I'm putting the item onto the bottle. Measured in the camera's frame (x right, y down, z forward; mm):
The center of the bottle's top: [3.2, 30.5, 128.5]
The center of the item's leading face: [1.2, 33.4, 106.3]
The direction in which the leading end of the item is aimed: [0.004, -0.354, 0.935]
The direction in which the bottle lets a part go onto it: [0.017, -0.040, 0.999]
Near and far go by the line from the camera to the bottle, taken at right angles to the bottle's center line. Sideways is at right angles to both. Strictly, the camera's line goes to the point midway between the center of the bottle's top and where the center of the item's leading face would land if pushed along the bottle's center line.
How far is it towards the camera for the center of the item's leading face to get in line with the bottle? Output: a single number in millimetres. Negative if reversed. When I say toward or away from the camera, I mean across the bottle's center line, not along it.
2.0
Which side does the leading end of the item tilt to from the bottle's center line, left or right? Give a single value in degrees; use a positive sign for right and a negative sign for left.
-1
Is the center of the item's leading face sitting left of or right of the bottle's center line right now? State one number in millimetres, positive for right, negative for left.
-1.7
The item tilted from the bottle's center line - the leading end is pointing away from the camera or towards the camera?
towards
